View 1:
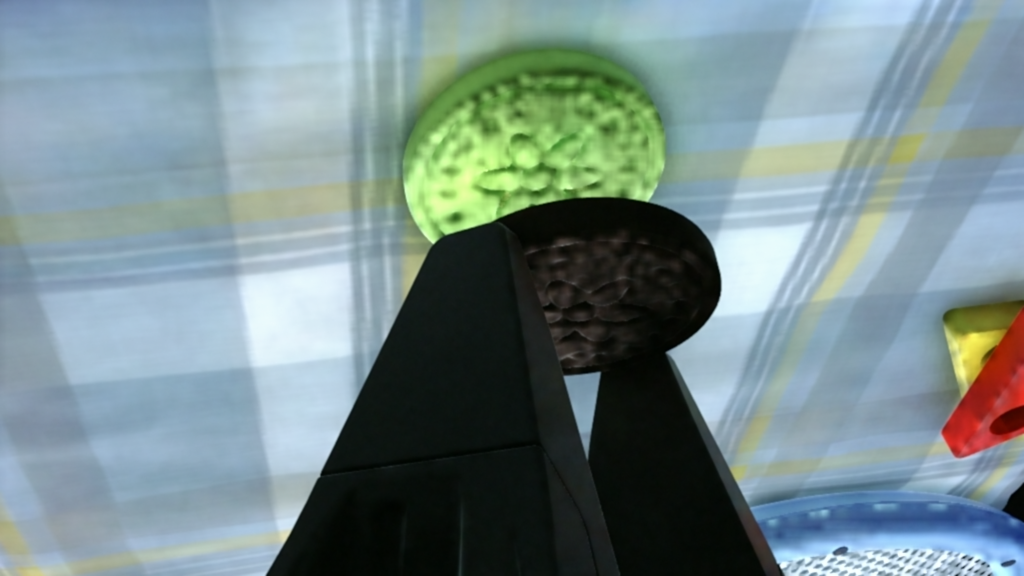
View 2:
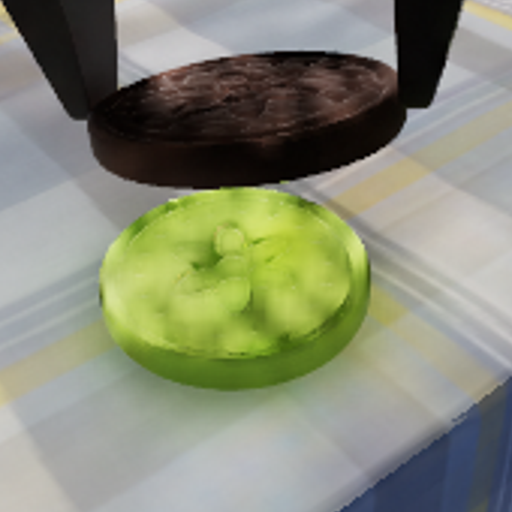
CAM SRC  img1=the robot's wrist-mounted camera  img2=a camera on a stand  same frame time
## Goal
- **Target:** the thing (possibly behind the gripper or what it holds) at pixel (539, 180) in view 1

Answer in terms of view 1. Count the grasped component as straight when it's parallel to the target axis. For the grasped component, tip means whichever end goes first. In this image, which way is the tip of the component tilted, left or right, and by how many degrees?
Right, 7 degrees

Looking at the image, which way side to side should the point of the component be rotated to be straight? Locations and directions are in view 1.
Left

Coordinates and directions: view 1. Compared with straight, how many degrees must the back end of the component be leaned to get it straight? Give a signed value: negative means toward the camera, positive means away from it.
-11°

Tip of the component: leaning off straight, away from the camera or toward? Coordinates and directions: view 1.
Toward

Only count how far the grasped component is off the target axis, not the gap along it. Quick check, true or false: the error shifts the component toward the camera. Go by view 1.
True
